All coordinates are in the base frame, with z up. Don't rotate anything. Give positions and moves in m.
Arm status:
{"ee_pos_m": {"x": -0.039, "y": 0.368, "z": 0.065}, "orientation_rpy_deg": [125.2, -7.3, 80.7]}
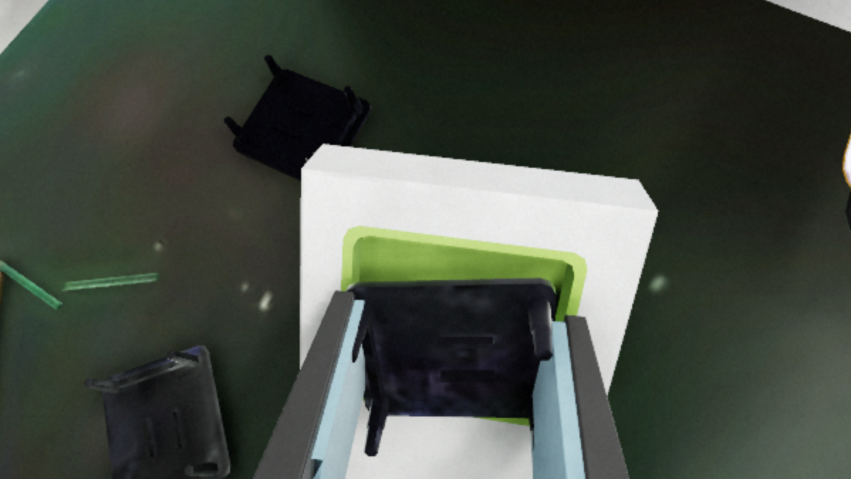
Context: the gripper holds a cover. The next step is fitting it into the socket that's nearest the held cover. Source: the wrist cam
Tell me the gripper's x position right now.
-0.039 m
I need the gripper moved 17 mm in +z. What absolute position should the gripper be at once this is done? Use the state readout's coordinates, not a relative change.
{"x": -0.039, "y": 0.368, "z": 0.082}
